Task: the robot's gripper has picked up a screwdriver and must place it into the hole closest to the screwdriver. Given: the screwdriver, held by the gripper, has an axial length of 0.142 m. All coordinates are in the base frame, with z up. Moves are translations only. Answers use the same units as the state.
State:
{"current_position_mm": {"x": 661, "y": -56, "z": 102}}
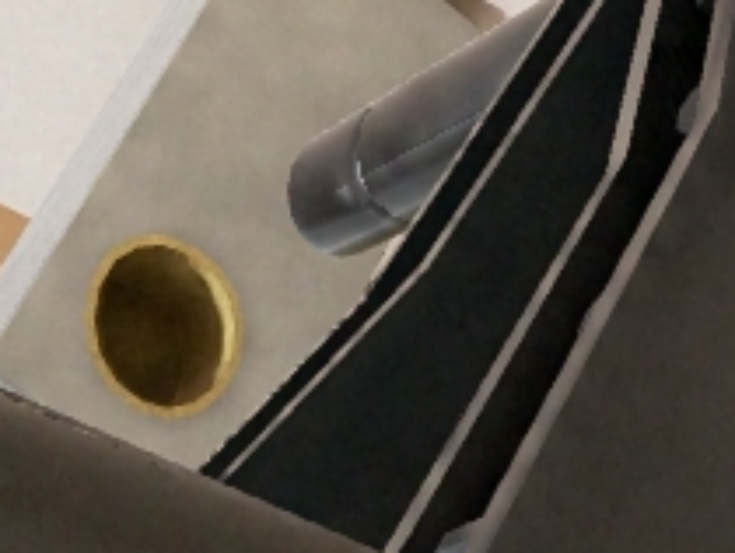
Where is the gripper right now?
{"x": 661, "y": -56, "z": 102}
